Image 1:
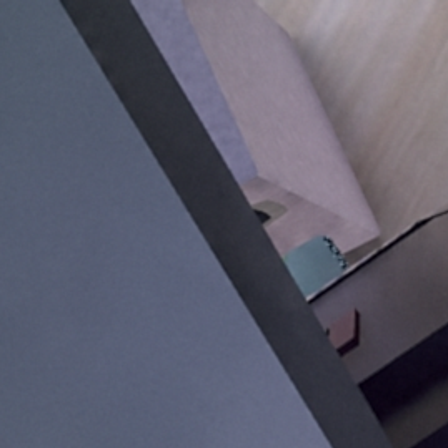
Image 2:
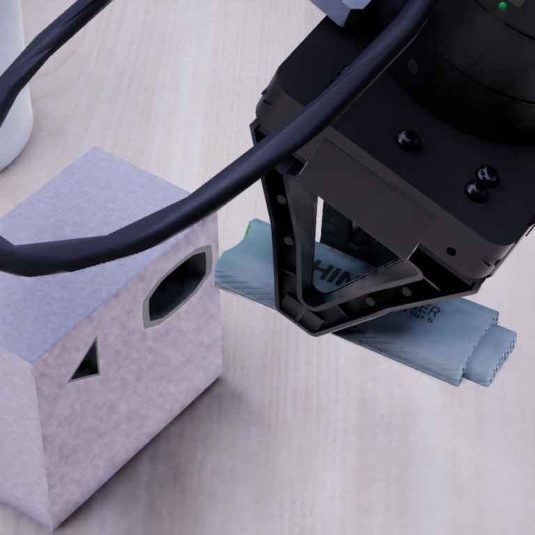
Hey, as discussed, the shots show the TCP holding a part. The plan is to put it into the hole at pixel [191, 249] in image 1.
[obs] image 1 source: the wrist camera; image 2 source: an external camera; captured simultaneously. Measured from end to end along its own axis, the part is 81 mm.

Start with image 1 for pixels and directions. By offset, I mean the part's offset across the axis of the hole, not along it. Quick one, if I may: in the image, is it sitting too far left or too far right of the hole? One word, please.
right
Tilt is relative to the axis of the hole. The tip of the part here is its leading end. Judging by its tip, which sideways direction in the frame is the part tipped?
Left
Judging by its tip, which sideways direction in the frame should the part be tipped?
Right
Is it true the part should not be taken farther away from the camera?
No
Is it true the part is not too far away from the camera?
Yes
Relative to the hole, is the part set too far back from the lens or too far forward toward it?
Too far forward toward the lens, 14.4 mm.
